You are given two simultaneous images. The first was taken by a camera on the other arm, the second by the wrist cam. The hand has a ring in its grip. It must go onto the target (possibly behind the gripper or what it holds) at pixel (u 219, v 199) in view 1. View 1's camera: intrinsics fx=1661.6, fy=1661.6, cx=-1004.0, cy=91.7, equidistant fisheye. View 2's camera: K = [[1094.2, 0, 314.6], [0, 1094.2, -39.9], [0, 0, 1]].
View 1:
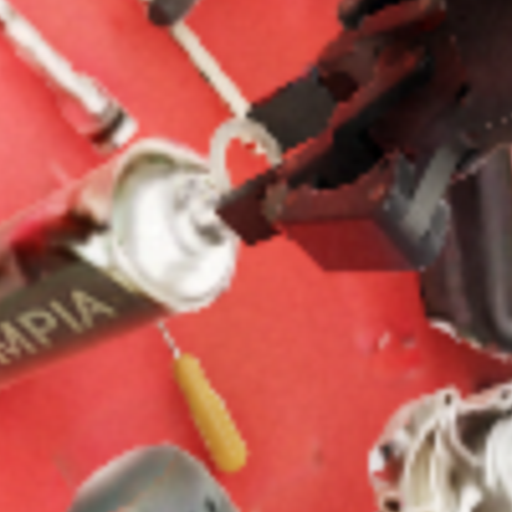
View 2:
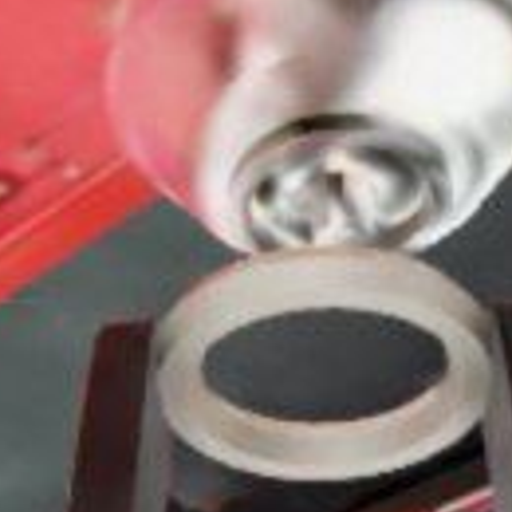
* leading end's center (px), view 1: [245, 177]
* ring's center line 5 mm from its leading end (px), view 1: [255, 172]
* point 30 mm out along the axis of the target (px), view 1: [272, 171]
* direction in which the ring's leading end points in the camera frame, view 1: [-0.07, 0.36, 0.93]
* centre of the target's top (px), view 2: [344, 242]
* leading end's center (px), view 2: [324, 349]
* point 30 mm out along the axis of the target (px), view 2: [363, 473]
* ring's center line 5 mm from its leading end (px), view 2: [325, 388]
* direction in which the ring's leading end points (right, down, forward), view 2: [-0.03, -0.60, 0.80]
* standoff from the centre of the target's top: 15 mm
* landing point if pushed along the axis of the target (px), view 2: [318, 247]
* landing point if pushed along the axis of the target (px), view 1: [220, 190]

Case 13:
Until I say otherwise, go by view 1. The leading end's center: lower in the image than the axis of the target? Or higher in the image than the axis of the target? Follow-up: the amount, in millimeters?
higher, 2 mm

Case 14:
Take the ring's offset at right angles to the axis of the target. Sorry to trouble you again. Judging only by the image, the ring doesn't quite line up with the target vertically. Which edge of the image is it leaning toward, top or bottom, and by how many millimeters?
Top, 2 mm

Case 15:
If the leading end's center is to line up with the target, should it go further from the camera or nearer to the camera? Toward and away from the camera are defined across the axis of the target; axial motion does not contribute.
nearer

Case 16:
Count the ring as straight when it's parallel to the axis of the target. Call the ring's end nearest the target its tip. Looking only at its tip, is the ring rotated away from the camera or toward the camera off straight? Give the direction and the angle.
Toward the camera, 2°

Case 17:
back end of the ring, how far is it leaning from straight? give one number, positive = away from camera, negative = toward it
+2°
